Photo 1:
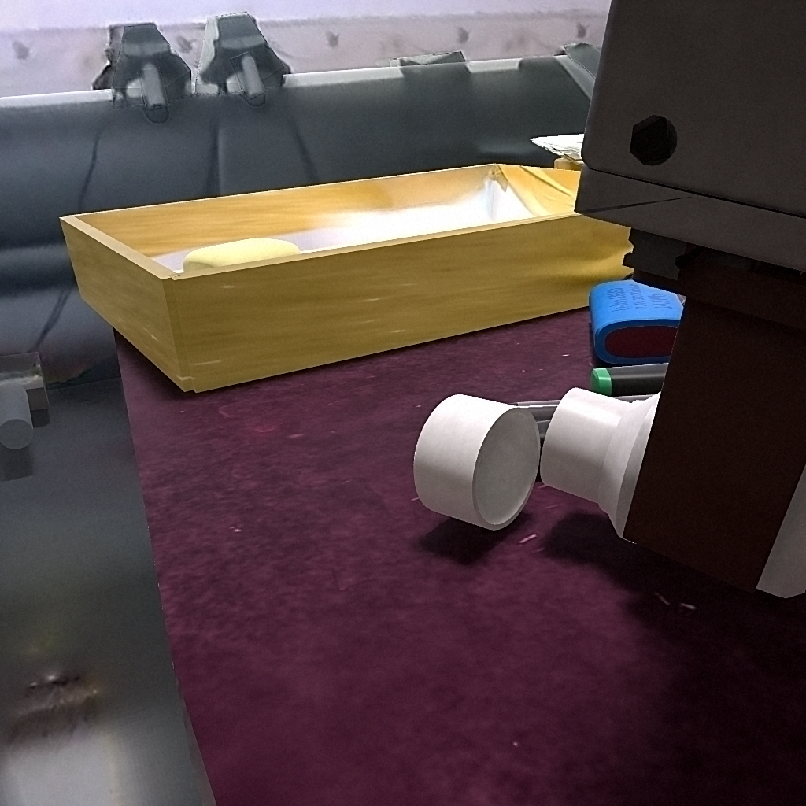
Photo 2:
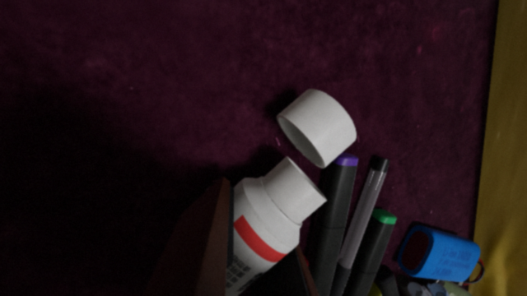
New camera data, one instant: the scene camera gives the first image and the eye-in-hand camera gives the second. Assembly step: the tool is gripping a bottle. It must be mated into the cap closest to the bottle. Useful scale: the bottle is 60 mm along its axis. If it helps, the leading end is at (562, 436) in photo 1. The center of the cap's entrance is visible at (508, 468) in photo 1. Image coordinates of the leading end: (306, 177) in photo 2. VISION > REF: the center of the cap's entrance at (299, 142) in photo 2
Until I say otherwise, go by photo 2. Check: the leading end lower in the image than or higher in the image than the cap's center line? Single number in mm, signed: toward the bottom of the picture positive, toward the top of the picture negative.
+13.3
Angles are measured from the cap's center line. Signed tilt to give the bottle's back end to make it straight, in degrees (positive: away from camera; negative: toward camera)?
-9.9°
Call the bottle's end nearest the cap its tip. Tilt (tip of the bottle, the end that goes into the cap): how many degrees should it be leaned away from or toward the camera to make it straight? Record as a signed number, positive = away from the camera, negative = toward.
9.9°
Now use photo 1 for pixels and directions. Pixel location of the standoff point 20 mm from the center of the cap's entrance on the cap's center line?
(583, 489)
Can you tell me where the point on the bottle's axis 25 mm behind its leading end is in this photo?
(663, 469)
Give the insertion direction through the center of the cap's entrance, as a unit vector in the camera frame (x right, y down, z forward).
[-0.77, -0.18, 0.61]
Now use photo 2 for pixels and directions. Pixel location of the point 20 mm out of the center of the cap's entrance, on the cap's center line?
(264, 172)
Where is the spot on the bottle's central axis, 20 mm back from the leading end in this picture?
(272, 207)
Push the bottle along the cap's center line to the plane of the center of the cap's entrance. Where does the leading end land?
(319, 165)
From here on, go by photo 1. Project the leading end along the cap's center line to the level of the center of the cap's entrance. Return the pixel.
(534, 430)
